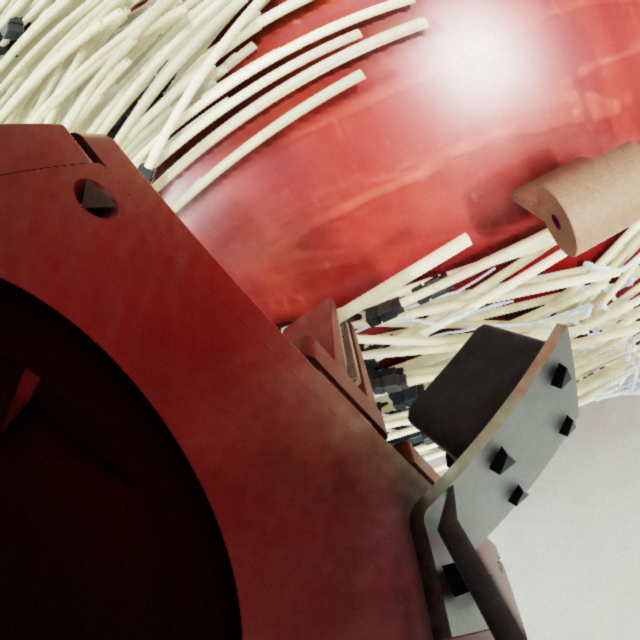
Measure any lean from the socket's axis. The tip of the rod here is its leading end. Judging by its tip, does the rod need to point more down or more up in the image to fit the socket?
down

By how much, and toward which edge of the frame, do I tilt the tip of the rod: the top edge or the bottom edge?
4° toward the bottom edge

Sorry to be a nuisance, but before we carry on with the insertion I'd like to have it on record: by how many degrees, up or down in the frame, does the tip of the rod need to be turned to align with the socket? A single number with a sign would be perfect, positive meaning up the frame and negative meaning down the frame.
-4°

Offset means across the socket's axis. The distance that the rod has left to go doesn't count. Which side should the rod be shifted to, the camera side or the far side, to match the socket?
The far side, 3.9 mm.

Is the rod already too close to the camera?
Yes

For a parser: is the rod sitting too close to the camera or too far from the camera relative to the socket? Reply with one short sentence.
It is too close to the camera.

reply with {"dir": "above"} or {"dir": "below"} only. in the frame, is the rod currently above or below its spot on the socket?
{"dir": "above"}

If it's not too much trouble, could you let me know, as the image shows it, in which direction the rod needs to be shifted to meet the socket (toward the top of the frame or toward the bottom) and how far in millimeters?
Toward the bottom of the frame, 9.5 mm

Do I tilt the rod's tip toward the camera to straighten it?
Yes.

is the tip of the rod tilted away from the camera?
yes

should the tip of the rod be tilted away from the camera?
no
